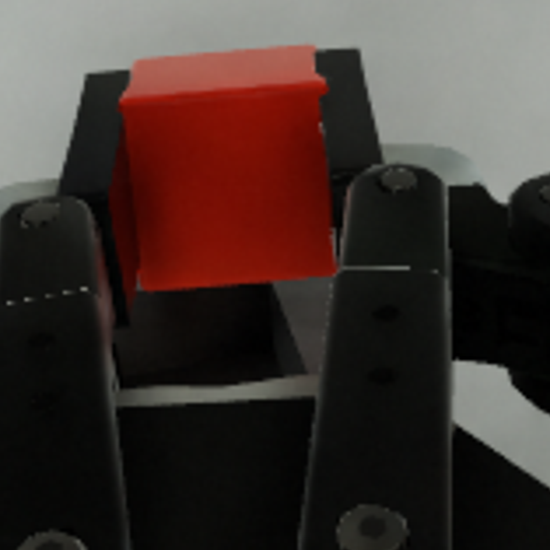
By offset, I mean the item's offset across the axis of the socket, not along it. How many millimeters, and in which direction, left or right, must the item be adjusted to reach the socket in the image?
11.3 mm, left
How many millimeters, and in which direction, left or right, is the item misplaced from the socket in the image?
11.3 mm, right
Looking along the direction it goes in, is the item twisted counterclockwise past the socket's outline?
No.
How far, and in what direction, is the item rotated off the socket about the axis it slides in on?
10 degrees clockwise
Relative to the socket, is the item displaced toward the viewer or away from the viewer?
Toward the viewer
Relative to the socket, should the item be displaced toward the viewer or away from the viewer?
Away from the viewer
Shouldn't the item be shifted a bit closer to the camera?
No
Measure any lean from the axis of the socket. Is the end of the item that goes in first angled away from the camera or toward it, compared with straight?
toward
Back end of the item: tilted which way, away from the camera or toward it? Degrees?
Away from the camera, 10°
